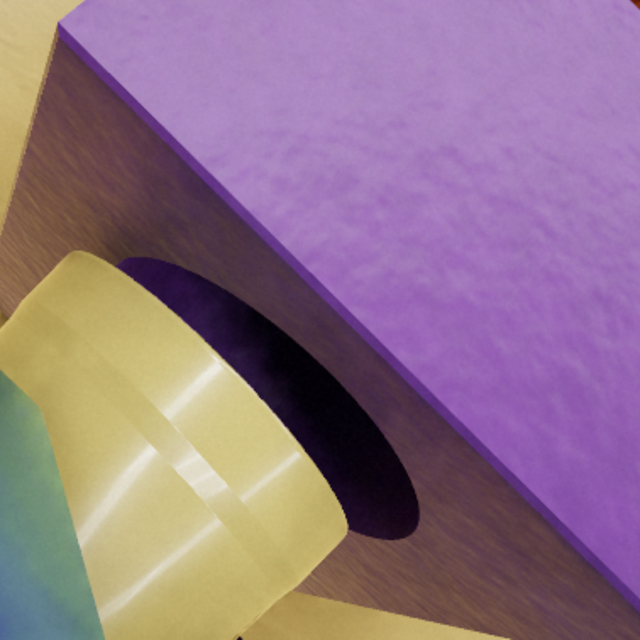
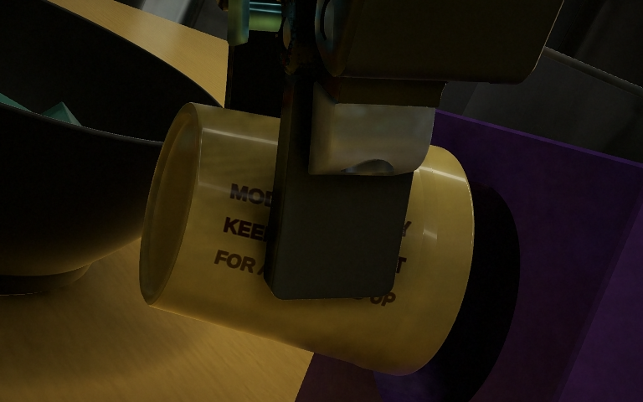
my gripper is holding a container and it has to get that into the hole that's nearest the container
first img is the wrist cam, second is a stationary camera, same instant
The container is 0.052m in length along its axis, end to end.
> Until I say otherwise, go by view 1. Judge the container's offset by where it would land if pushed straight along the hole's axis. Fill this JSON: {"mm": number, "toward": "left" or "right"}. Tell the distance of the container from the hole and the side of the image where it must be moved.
{"mm": 5, "toward": "right"}

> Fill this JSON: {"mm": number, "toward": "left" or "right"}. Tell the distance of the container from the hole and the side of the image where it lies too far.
{"mm": 5, "toward": "left"}

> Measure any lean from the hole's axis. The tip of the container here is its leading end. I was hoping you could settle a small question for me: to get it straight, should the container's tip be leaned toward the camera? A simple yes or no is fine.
No

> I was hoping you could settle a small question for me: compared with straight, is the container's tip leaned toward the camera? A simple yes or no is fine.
Yes

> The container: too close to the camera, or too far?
Too close

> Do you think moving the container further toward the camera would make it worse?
Yes

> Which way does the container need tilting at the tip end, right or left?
Left
